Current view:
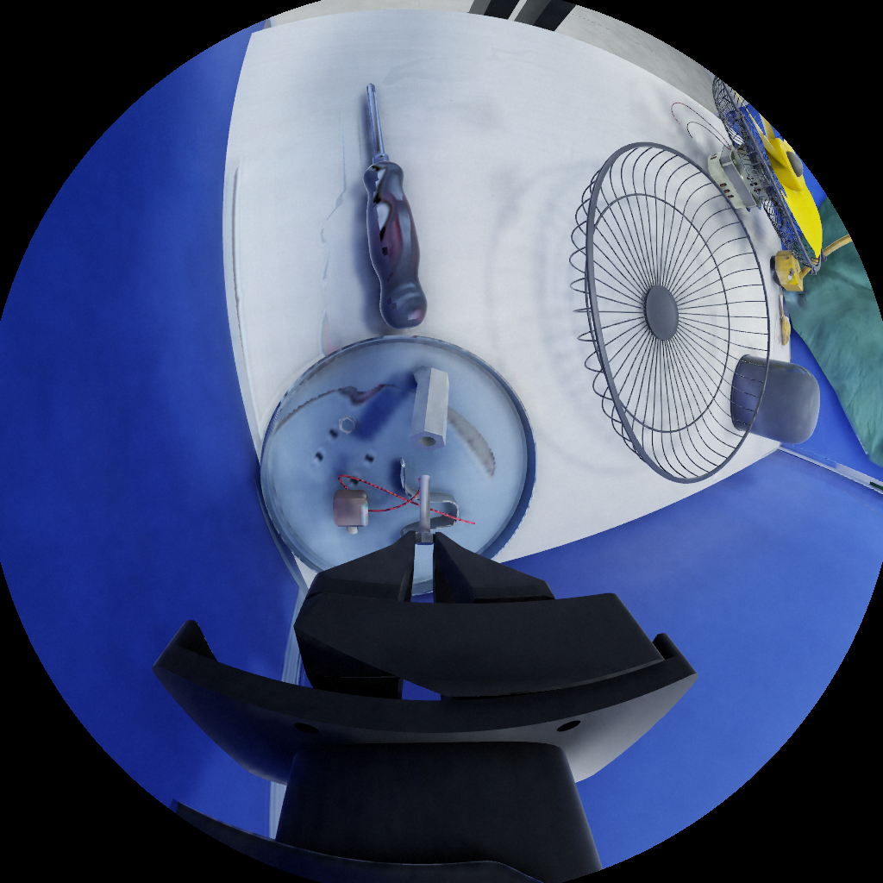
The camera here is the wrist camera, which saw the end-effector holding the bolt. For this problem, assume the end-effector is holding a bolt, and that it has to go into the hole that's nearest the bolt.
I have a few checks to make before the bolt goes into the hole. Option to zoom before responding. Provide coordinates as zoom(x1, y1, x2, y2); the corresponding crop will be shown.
zoom(330, 390, 490, 550)
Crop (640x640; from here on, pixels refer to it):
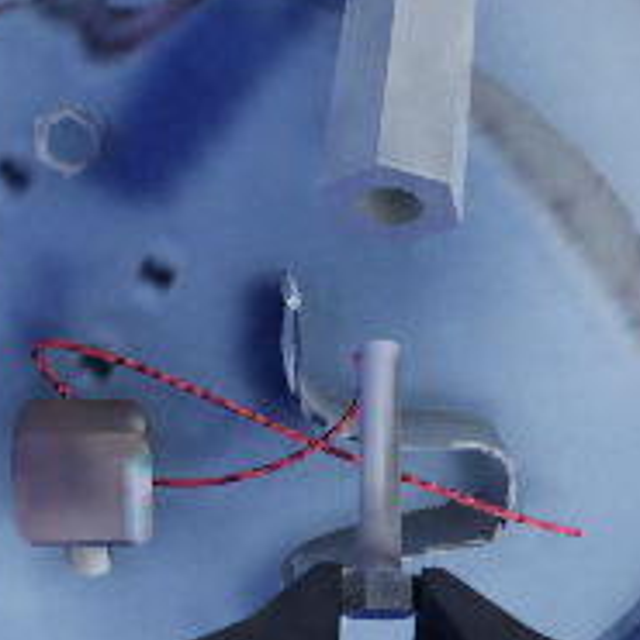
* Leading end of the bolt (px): (379, 346)
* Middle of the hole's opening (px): (390, 206)
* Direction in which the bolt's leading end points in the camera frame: [-0.02, -0.90, 0.44]
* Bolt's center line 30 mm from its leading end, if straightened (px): (355, 597)
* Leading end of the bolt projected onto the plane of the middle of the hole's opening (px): (393, 207)

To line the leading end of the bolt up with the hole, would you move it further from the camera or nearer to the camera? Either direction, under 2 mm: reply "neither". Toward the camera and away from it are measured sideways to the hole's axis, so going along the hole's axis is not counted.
neither

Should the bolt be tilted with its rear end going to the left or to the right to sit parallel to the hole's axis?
Left

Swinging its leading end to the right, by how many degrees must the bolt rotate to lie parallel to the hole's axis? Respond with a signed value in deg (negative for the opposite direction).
5
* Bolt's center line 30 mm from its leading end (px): (380, 605)
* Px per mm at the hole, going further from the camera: 4.4

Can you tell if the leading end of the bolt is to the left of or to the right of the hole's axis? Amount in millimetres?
Right, 0.4 mm

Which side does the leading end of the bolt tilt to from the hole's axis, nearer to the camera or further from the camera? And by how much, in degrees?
Nearer, 7°

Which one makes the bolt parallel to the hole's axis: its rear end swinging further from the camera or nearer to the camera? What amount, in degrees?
Nearer, 7°
